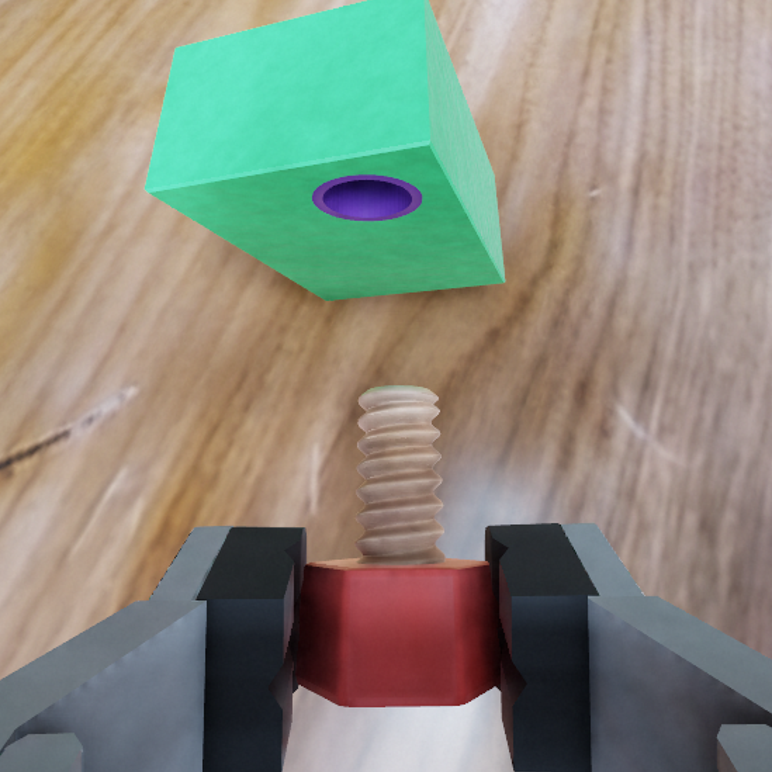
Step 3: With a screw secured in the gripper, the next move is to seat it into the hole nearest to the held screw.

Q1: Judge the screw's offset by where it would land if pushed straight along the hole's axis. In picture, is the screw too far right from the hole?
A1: Yes
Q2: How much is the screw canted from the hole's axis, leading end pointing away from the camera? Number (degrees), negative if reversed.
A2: 4
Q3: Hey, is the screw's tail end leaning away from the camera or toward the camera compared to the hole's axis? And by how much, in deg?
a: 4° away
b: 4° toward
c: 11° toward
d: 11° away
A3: b
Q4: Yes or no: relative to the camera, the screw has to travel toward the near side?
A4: Yes
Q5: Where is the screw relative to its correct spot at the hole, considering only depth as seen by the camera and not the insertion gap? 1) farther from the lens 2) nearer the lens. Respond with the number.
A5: 1
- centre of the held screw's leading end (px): [398, 391]
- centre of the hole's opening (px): [367, 200]
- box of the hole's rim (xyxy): [322, 179, 411, 217]
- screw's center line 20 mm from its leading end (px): [399, 549]
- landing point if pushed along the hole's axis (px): [396, 218]
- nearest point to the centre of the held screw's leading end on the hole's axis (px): [364, 385]
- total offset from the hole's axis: 9.3 mm
